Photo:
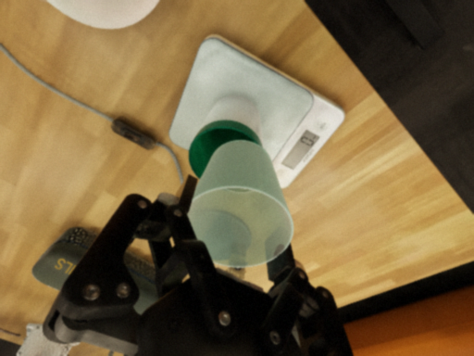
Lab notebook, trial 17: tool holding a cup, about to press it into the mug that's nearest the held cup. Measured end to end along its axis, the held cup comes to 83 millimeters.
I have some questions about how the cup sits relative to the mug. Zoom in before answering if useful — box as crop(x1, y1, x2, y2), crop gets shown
crop(140, 110, 320, 290)
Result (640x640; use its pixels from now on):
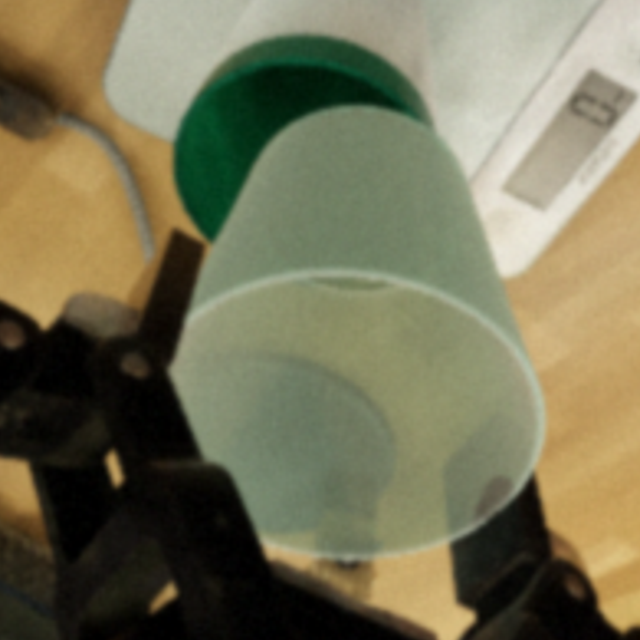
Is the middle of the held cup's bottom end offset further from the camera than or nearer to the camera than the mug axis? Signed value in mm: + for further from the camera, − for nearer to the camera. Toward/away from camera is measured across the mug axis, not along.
-2.8
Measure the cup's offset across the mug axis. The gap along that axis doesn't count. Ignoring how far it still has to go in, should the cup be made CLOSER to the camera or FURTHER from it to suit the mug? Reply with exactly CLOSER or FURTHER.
FURTHER
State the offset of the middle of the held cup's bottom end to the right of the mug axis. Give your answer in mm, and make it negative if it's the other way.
15.4
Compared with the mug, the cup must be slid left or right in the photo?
Left
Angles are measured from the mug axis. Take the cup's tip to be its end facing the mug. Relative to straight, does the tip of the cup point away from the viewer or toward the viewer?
away
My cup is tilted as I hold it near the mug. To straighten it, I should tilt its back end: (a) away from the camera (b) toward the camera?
a
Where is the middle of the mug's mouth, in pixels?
(304, 182)
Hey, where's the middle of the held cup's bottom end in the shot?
(359, 203)
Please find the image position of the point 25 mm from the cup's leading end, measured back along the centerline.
(354, 258)
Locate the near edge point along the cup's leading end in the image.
(378, 104)
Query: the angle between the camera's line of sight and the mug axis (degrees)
34
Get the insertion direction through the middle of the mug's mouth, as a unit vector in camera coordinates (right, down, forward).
[0.09, -0.60, 0.79]
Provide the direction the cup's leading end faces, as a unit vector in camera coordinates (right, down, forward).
[0.06, -0.56, 0.83]
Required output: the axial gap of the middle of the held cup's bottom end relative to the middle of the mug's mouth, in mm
9.3
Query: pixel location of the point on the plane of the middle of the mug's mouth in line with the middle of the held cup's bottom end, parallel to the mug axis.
(361, 184)
